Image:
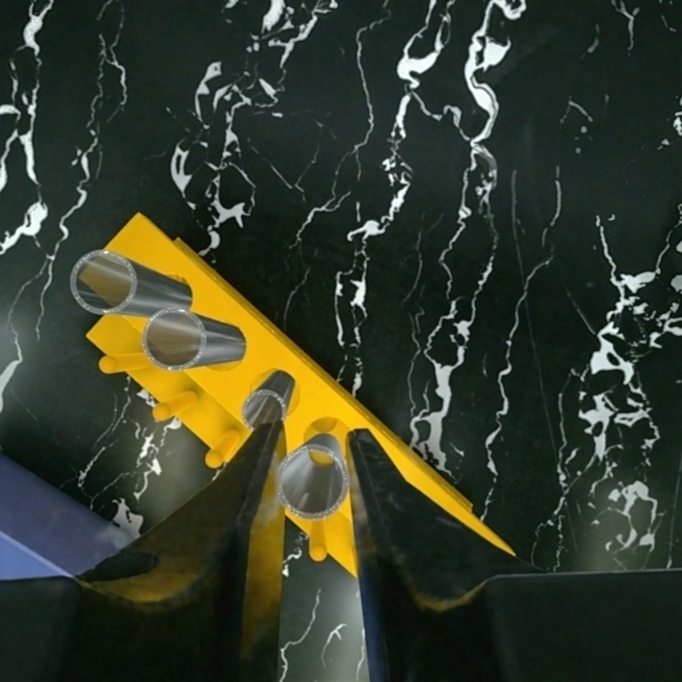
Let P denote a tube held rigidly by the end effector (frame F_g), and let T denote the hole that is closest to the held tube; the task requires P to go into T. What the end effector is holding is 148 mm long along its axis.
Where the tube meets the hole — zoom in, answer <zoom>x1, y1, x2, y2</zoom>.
<zoom>260, 410, 370, 520</zoom>
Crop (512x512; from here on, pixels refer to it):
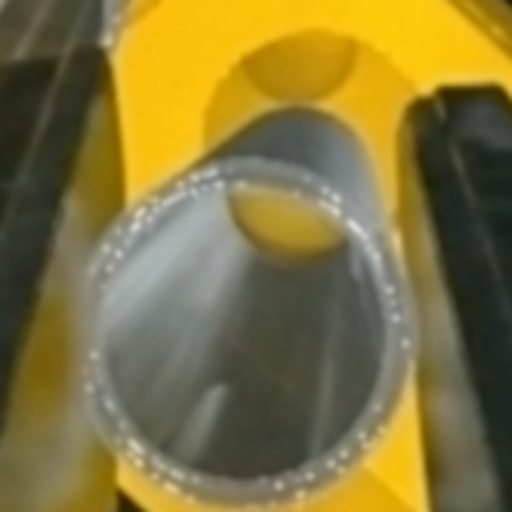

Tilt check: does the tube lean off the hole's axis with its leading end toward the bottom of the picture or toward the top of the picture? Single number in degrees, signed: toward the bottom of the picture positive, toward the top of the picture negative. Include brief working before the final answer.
Leading end at [297, 183]
50 mm back along its center line: [287, 213]
If it were straight, that would be at [311, 297]
The difference has a component of 83.0 px toward the top of the picture
At about 12.82 px/mm, that's 83.0 / 12.82 = 6.5 mm
Its back end leans asin(6.5 / 50) = 7° that way, so its leading end points toward the bottom of the picture
Final answer: 7

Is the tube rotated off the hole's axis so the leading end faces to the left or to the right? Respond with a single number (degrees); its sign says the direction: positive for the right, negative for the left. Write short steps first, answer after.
Leading end at [297, 183]
50 mm back along its center line: [287, 213]
If it were straight, that would be at [311, 297]
The difference has a component of 23.9 px to the left
At about 12.75 px/mm, that's 23.9 / 12.75 = 1.9 mm
Its back end leans asin(1.9 / 50) = 2° that way, so its leading end points to the right
Final answer: 2

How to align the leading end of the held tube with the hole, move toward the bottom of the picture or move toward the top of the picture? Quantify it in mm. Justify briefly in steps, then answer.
Leading end at [297, 183], hole at [315, 147]
Gap along the axis ≈ 1.9 mm
Pushed straight in, it lands at [297, 180]
Its miss has a component of 32.8 px toward the bottom of the picture
Scale that way ≈ 10.43 px/mm
Offset = 32.8 / 10.43 = 3.1 mm
Final answer: Up, 3.1 mm

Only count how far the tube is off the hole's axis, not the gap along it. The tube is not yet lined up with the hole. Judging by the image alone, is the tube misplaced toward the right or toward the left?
Toward the left

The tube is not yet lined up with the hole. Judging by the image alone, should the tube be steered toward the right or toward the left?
Toward the right
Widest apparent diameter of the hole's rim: 231 px
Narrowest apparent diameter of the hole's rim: 225 px
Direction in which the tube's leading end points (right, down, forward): [-0.01, 0.13, 0.99]
